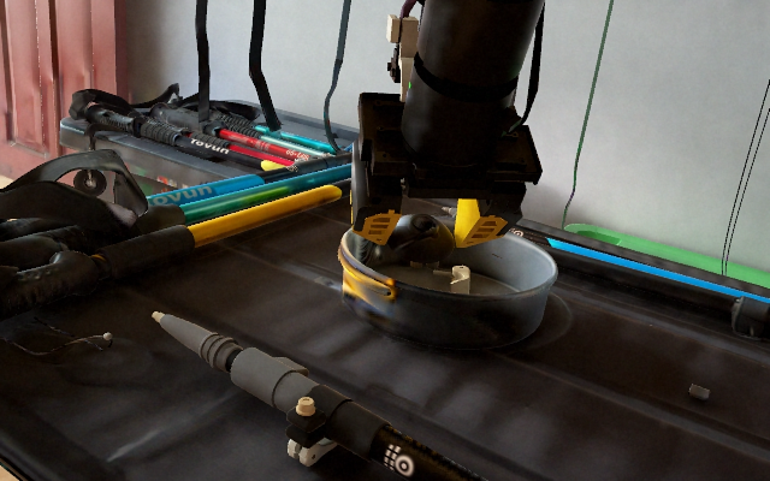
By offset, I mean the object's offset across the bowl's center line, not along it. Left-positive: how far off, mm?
21 mm

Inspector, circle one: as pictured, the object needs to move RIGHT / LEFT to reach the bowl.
Right

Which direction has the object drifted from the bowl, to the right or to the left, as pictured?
It has drifted to the left.

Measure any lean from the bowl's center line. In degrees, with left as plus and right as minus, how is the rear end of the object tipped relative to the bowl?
-4°

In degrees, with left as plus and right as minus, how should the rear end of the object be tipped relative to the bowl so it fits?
+4°

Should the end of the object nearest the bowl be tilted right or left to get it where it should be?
right

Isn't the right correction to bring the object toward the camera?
No

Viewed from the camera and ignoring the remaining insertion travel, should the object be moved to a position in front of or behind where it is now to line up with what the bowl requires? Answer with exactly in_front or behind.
behind

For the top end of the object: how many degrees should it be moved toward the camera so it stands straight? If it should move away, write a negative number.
-20°

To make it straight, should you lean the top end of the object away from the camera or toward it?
away

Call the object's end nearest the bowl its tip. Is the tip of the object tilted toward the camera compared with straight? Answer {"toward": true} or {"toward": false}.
{"toward": false}
